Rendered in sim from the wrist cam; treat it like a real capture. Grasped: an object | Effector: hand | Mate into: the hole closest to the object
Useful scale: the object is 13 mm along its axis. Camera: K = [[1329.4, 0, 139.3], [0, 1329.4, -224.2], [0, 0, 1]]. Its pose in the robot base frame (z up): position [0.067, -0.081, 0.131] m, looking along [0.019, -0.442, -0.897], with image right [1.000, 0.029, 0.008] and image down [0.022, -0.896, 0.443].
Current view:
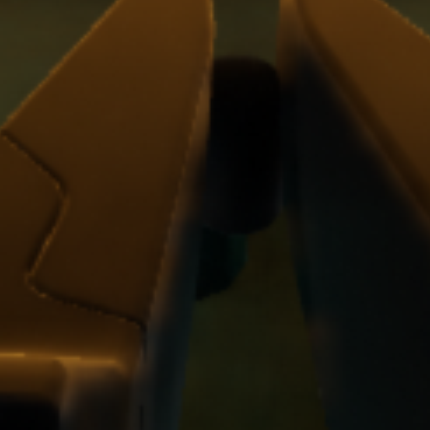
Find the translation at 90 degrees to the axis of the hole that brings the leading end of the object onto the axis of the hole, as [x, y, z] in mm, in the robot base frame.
[-5.1, -0.2, -2.7]
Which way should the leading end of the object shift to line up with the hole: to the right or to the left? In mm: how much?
Left, 5.2 mm
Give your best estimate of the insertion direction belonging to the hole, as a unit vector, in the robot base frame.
[0.04, -1.00, 0.00]
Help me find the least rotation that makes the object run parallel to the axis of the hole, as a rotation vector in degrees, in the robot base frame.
[6, 0, 1]
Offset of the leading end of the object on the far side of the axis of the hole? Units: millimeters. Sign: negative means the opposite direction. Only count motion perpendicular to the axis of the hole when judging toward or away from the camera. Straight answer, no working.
-2.4
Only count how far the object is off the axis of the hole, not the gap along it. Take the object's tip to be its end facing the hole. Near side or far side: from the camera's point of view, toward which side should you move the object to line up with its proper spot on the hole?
Far side
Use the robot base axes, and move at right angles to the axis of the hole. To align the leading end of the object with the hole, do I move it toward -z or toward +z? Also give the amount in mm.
-z, 2.7 mm
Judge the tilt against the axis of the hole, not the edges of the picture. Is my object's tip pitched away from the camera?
No.
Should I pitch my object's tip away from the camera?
Yes.
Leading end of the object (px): [235, 207]
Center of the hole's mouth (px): [174, 245]
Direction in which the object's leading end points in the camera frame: [0.00, 0.94, 0.35]
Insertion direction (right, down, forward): [0.02, 0.90, 0.44]
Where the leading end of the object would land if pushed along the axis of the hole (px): [234, 268]
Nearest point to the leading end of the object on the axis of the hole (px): [174, 185]
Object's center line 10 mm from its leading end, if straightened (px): [237, 114]
